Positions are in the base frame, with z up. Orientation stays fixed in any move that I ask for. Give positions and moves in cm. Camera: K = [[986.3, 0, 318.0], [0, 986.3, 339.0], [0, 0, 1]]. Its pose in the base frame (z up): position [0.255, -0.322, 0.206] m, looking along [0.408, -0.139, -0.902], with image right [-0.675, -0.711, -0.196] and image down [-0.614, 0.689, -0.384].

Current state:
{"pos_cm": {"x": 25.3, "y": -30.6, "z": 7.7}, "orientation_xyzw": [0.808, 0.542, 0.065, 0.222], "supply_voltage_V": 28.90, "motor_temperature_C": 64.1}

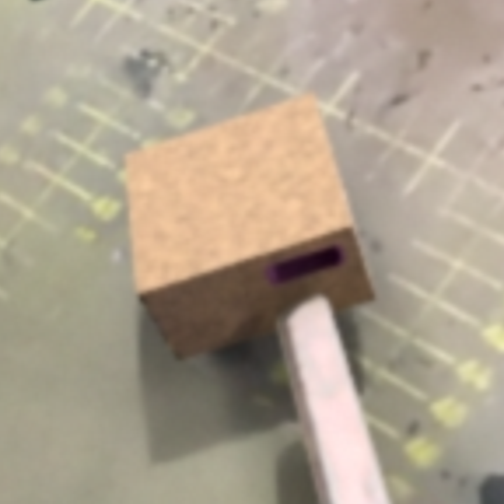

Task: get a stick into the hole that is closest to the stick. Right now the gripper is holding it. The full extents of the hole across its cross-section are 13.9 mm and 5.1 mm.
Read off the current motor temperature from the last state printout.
64.1 C
